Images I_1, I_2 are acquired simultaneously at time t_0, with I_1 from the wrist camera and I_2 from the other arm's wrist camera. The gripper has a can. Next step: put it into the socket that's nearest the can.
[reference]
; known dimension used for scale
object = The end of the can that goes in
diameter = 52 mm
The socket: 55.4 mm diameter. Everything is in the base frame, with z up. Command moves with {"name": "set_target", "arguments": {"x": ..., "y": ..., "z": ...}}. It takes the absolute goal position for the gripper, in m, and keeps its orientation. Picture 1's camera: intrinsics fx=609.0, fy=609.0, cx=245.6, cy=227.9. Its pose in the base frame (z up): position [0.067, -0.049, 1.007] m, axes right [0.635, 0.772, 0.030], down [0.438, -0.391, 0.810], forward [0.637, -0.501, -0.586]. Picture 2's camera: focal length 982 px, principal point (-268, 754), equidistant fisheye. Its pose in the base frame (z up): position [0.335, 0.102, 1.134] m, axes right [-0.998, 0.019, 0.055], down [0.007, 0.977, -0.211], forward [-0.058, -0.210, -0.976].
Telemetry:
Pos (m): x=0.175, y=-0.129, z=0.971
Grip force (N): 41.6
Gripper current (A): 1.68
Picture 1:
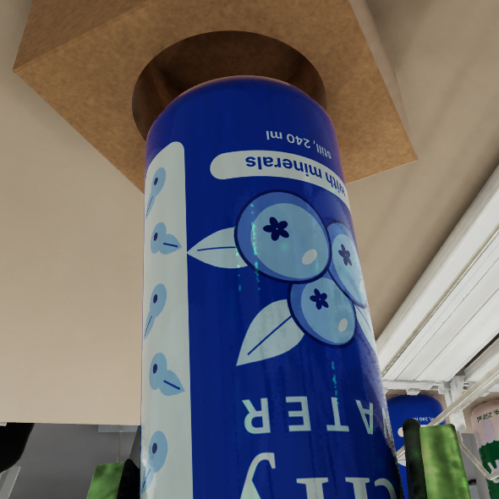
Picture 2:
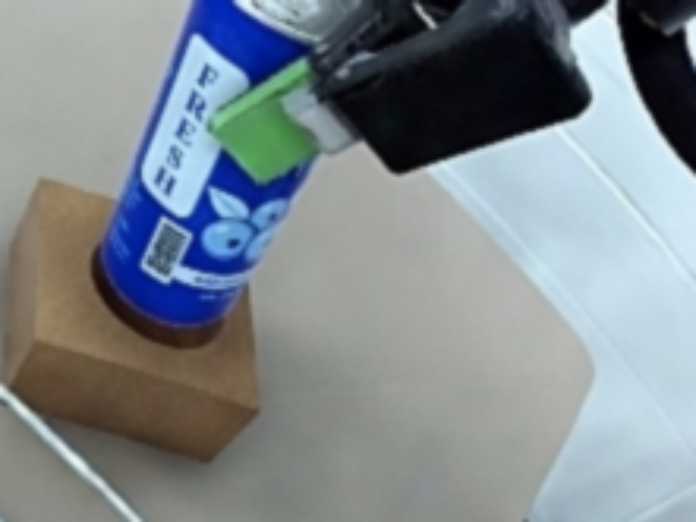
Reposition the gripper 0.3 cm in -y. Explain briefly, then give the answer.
Now at x=0.175, y=-0.129, z=0.971
Move by x=0.000, y=-0.003, z=0.000
x: 0.175 + 0.000 = 0.175
y: -0.129 - 0.003 = -0.132
z: 0.971 + 0.000 = 0.971
So: {"name": "set_target", "arguments": {"x": 0.175, "y": -0.132, "z": 0.971}}
